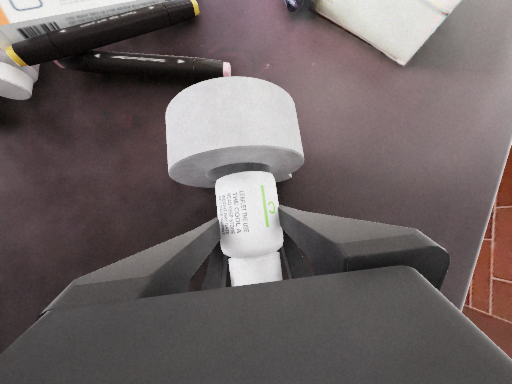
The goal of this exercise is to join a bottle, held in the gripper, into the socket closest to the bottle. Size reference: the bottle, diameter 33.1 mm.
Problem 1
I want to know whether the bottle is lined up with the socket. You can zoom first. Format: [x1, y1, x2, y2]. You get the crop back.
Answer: [120, 120, 340, 340]
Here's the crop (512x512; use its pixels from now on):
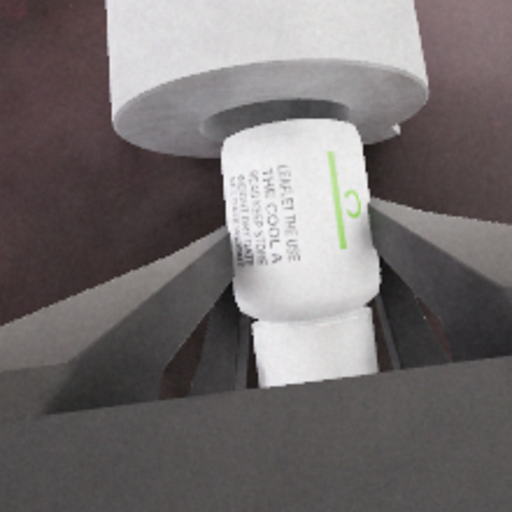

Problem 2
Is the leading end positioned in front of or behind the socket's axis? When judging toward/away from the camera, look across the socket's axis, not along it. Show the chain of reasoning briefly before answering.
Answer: Leading end at (290, 135), socket at (277, 124)
Gap along the axis ≈ 5.1 mm
Pushed straight in, it lands at (287, 115)
Its miss has a component of 7.7 px toward the viewer
Scale that way ≈ 1.12 px/mm
Offset = 7.7 / 1.12 = 6.9 mm
Final answer: in front

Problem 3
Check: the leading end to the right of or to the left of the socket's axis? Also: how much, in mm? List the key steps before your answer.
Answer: Leading end at (290, 135), socket at (277, 124)
Gap along the axis ≈ 5.1 mm
Pushed straight in, it lands at (287, 115)
Its miss has a component of 11.5 px to the right
Scale that way ≈ 4.01 px/mm
Offset = 11.5 / 4.01 = 2.9 mm
Final answer: 2.9 mm right

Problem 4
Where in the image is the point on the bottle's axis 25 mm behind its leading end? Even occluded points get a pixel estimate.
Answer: (302, 240)

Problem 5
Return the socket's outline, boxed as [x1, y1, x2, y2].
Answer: [199, 98, 352, 143]

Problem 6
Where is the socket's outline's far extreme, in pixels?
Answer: (280, 142)

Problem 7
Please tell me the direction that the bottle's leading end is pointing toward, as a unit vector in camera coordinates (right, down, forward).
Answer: [-0.13, -0.98, 0.17]

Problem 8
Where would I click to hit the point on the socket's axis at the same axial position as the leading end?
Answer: (279, 143)
